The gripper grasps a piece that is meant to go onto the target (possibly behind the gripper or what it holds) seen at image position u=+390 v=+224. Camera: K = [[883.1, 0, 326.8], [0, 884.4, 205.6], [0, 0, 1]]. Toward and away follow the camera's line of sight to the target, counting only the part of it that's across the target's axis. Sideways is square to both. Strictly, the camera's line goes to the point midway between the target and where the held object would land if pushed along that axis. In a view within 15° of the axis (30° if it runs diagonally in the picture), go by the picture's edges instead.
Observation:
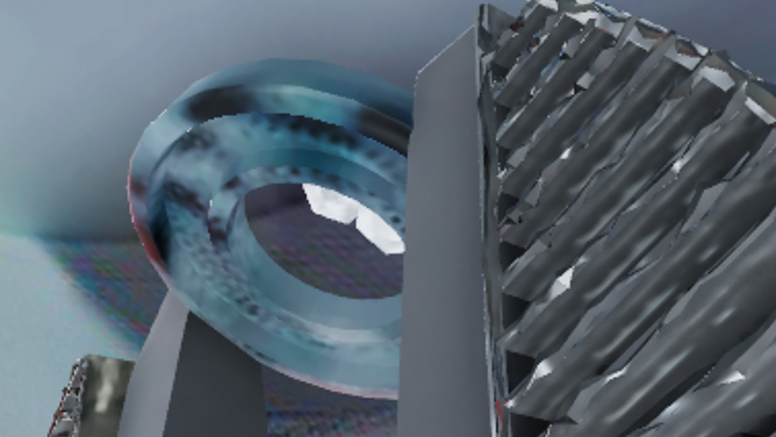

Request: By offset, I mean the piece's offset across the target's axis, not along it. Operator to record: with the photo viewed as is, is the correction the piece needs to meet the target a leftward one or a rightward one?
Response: Rightward

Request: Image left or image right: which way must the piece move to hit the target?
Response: Image right

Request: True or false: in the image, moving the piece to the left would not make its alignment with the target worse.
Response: False

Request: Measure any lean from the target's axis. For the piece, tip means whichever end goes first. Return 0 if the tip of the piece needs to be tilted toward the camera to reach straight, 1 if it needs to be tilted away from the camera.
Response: 1
